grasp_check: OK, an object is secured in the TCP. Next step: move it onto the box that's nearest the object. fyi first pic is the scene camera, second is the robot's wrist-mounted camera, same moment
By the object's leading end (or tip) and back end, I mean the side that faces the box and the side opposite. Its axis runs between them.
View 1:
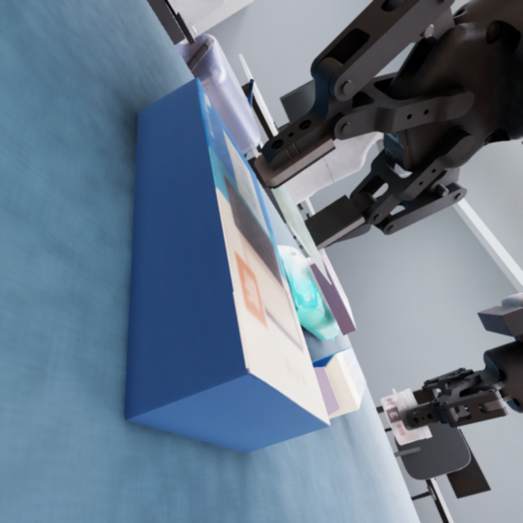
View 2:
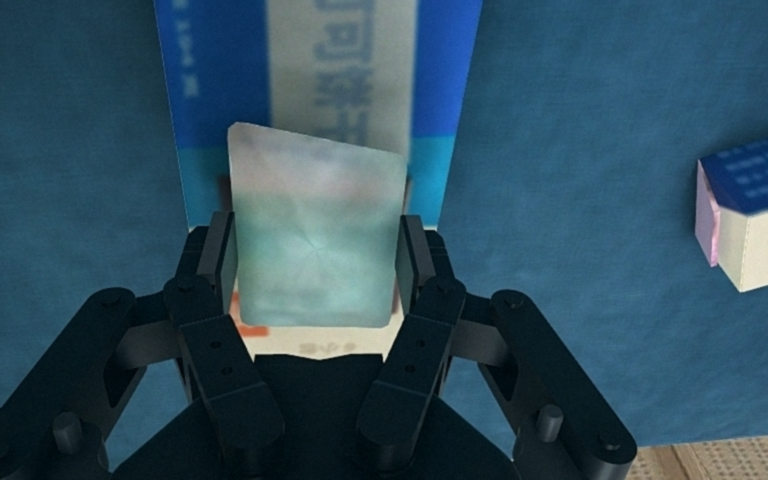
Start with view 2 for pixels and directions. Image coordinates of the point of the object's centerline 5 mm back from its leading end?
(318, 245)
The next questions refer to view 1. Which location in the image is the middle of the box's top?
(255, 225)
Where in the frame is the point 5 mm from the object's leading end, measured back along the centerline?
(294, 206)
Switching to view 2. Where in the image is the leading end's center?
(318, 236)
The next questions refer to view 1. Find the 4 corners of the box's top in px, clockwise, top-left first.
(197, 75), (256, 174), (332, 425), (251, 372)
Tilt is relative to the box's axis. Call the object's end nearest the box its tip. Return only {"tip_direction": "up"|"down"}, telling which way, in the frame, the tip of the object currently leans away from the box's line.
{"tip_direction": "down"}
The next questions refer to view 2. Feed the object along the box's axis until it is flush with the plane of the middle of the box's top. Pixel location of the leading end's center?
(316, 199)
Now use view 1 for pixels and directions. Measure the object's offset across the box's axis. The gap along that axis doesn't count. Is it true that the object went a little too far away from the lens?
No
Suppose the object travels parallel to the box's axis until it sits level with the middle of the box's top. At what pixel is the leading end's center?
(255, 225)
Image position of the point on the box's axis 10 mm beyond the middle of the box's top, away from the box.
(270, 218)
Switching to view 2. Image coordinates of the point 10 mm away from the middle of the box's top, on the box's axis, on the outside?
(319, 215)
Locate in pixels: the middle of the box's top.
(318, 197)
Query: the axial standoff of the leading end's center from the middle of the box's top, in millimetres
21
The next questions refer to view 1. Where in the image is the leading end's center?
(286, 210)
